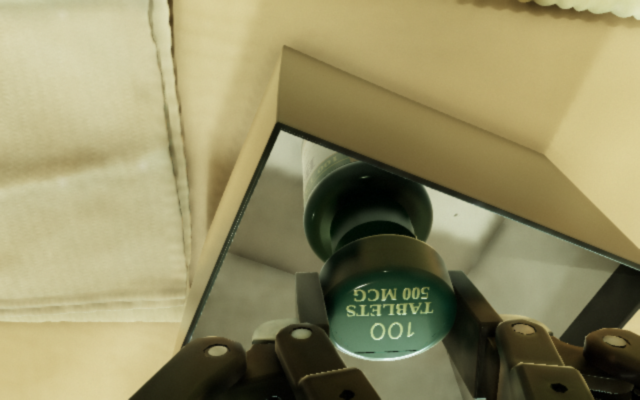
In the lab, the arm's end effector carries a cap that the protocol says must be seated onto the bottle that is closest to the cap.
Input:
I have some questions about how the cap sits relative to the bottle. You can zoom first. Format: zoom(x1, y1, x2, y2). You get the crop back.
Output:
zoom(270, 150, 490, 370)
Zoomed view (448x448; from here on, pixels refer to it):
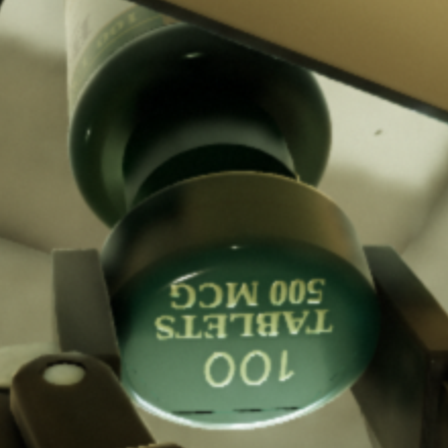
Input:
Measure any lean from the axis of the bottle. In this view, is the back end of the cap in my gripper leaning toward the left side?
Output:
Yes
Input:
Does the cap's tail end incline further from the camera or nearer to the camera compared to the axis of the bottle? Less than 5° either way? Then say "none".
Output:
further
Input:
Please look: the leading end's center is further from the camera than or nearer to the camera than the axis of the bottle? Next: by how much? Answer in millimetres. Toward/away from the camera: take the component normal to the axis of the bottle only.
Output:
nearer, 7.8 mm
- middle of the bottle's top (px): [217, 220]
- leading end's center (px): [228, 267]
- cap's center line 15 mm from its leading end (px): [241, 346]
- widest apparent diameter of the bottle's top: 180 px
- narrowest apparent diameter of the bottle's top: 147 px
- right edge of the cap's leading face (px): [360, 243]
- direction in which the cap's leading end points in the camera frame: [-0.02, -0.61, 0.79]
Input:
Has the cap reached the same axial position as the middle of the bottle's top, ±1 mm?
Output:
no
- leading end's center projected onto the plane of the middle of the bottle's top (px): [208, 183]
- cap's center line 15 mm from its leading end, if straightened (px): [244, 333]
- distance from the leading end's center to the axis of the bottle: 7.8 mm
